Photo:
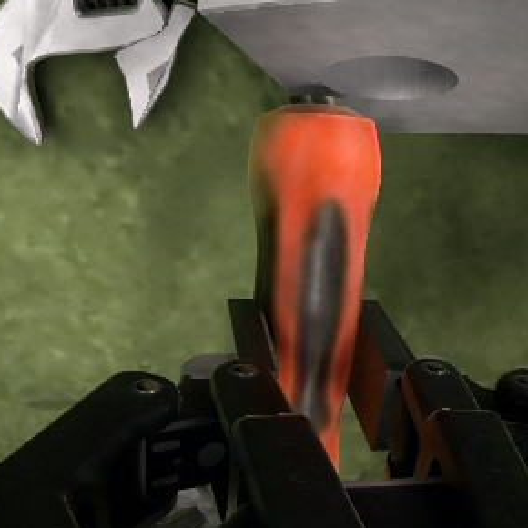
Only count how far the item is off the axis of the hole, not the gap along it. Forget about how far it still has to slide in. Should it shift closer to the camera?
Yes
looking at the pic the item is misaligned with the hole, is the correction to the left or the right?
to the right
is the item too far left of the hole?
yes
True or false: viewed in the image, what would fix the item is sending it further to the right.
True
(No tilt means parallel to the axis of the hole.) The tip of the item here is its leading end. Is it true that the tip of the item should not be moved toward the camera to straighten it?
Yes
